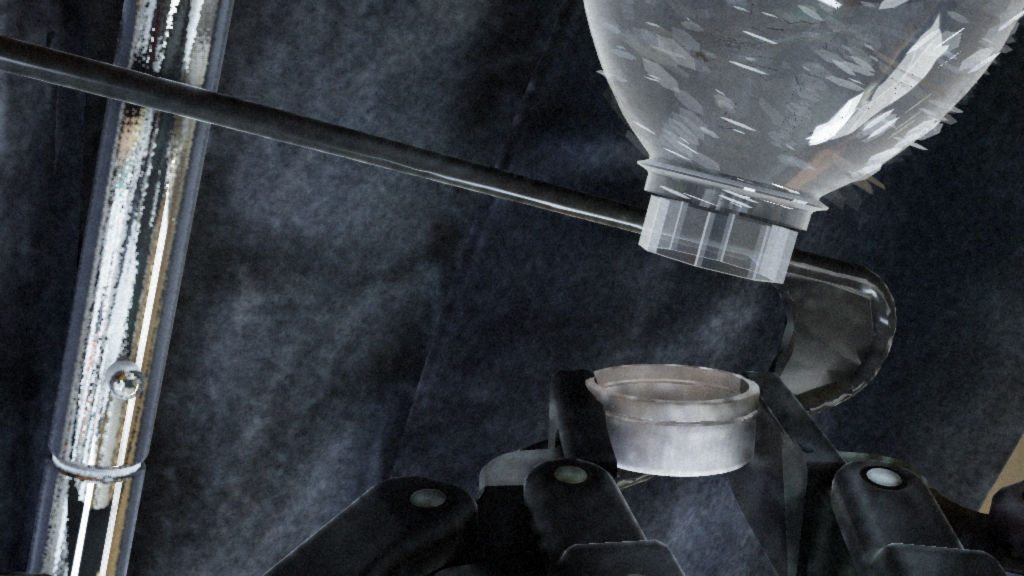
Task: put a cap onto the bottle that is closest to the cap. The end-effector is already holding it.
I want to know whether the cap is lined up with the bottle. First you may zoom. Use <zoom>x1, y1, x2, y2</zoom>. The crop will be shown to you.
<zoom>590, 230, 900, 540</zoom>
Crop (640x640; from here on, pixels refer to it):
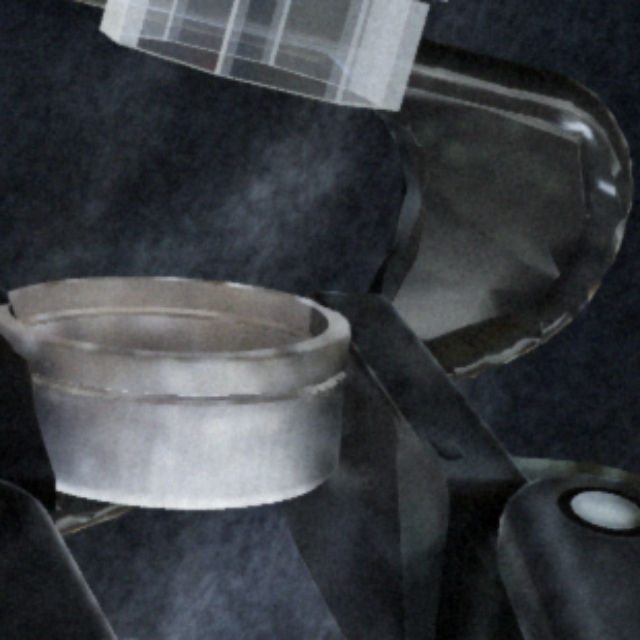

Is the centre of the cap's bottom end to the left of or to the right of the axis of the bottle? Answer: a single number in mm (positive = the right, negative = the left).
-0.9

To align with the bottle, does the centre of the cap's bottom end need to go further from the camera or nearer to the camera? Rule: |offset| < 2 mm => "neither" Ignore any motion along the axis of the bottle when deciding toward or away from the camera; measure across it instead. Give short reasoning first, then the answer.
Leading end at (166,313), bottle at (245,69)
Gap along the axis ≈ 20.8 mm
Pushed straight on, it lands at (236,61)
Its miss has a component of 5.1 px further from the camera
Scale that way ≈ 1.02 px/mm
Offset = 5.1 / 1.02 = 5.0 mm
Answer: nearer

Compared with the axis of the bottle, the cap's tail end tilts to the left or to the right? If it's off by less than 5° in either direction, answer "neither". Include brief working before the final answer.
Leading end at (166,313)
10 mm back along its center line: (162,434)
If it were straight, that would be at (134,430)
The difference has a component of 28.3 px to the right
At about 12.66 px/mm, that's 28.3 / 12.66 = 2.2 mm
Its tail end leans asin(2.2 / 10) = 13° that way, so its leading end points to the left
Answer: right
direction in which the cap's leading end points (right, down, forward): [0.01, -0.99, -0.13]
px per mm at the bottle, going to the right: 13.5
